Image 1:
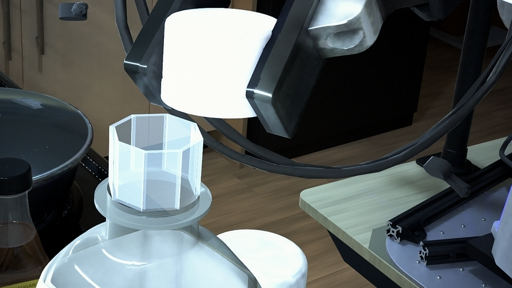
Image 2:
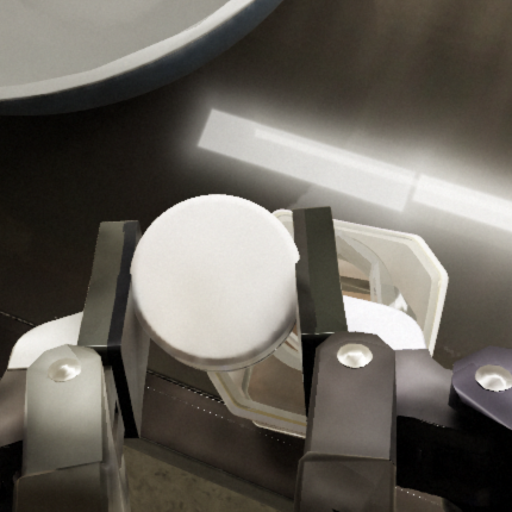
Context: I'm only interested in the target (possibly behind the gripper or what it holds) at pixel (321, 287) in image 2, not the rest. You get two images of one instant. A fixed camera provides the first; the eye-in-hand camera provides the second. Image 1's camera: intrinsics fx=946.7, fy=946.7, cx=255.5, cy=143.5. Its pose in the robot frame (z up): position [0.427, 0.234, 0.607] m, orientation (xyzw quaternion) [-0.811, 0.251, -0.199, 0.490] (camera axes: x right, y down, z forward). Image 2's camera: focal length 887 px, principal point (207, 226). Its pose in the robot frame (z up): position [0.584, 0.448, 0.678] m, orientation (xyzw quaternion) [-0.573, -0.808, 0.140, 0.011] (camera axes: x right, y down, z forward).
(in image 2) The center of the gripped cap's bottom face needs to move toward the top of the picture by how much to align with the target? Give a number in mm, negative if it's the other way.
+2.8

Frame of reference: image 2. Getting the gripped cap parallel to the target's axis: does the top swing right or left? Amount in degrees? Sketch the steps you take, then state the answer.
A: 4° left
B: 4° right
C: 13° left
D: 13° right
Lower end at (222, 291)
20 mm back along its center line: (214, 281)
If it were straight, that would be at (207, 272)
The difference has a component of 7.2 px right
At about 5.7 px/mm, that's 7.2 / 5.7 = 1.3 mm
Its top leans asin(1.3 / 20) = 4° that way, so its lower end points left
Final answer: A

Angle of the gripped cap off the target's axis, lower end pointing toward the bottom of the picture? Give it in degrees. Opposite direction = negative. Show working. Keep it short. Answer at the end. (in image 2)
Lower end at (222, 291)
20 mm back along its center line: (214, 281)
If it were straight, that would be at (207, 272)
The difference has a component of 9.1 px toward the bottom of the picture
At about 5.66 px/mm, that's 9.1 / 5.66 = 1.6 mm
Its top leans asin(1.6 / 20) = 5° that way, so its lower end points toward the top of the picture
Final answer: -5
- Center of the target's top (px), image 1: (155, 132)
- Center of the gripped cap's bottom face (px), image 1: (221, 99)
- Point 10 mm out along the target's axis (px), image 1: (156, 98)
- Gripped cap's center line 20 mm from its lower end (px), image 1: (225, 25)
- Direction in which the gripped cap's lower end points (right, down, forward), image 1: [-0.07, 0.94, 0.35]
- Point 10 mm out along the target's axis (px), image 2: (320, 279)
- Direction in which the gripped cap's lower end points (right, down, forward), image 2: [0.08, 0.16, 0.98]
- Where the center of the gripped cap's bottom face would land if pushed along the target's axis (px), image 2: (230, 303)
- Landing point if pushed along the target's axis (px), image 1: (218, 149)
